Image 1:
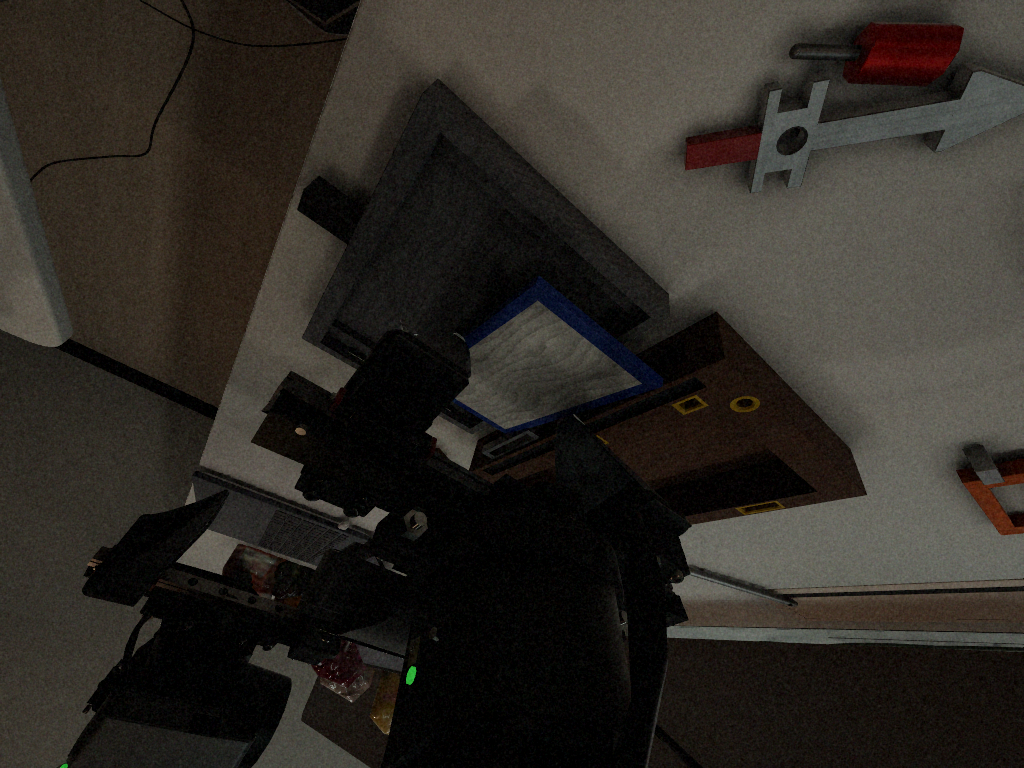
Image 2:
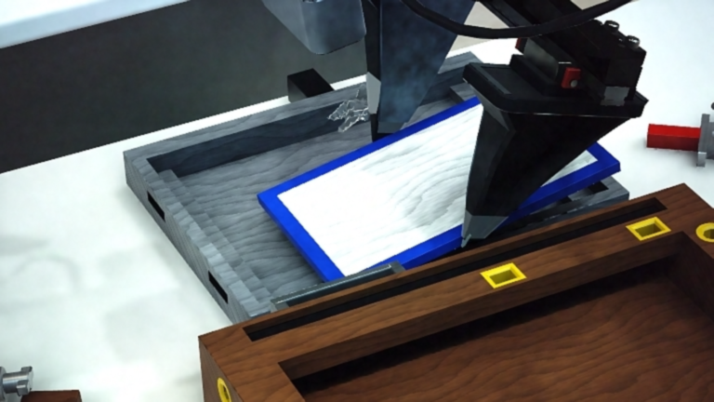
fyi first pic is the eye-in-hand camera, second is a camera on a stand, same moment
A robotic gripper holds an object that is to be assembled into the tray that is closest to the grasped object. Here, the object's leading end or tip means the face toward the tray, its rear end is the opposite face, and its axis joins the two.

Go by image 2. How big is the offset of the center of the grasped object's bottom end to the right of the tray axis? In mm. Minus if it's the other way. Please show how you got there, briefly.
Leading end at [437, 188], tray at [373, 173]
Gap along the axis ≈ 10.3 mm
Pushed straight in, it lands at [437, 210]
Its miss has a component of 63.3 px right
Scale that way ≈ 2.6 px/mm
Offset = 63.3 / 2.6 = 24.3 mm
Answer: 24.3
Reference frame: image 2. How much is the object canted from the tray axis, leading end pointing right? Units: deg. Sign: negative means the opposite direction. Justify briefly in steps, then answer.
Leading end at [437, 188]
10 mm back along its center line: [433, 167]
If it were straight, that would be at [437, 165]
The difference has a component of 3.9 px left
At about 2.67 px/mm, that's 3.9 / 2.67 = 1.5 mm
Its rear end leans asin(1.5 / 10) = 9° that way, so its leading end points right
Answer: 9
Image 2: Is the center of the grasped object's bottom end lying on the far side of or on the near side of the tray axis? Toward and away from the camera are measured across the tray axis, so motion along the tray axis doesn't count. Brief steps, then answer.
Image 2: leading end at [437, 188], tray at [373, 173]
Image 1: leading end at [520, 373], tray at [460, 331]
Let g be the gap along the axis, d the offset away from image 2's camera, and s the offset to the right in image 2
s ≈ 24.4 mm
In image 2 it looks -6.1 mm out along the axis: 0.83 g + 0.55 d - 0.01 s = -6.1
In image 1 it looks 7.9 mm out along the axis: 0.74 g - 0.47 d - 0.49 s = 7.9
Solving: g = 10.2 mm, d = -26.1 mm
Answer: Near side
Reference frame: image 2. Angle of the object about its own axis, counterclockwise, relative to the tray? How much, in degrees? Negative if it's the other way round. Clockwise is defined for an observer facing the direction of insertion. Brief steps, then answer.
Across its leading end, its midline runs from [298, 251] to [570, 126]
Matched to the tray, that would run from [299, 252] to [569, 126]
So it's rolled about 1° clockwise
Answer: -1
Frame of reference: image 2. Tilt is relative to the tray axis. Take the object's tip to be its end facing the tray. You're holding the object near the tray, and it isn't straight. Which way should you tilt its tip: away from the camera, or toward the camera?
toward
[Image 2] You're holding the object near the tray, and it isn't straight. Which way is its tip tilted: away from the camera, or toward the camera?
away
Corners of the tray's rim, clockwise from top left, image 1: [439, 130], [652, 317], [470, 429], [319, 342]
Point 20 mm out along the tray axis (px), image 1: [448, 360]
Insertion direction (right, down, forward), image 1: [0.20, -0.76, 0.62]
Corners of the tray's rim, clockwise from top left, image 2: [144, 158], [470, 63], [610, 189], [258, 304]
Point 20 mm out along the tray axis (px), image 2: [372, 130]
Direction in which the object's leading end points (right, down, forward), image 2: [0.17, 0.77, 0.61]
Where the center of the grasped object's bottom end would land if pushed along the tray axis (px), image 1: [523, 359]
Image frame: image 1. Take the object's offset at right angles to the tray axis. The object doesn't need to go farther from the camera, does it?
No, it doesn't.
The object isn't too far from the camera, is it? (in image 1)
Yes, it is.
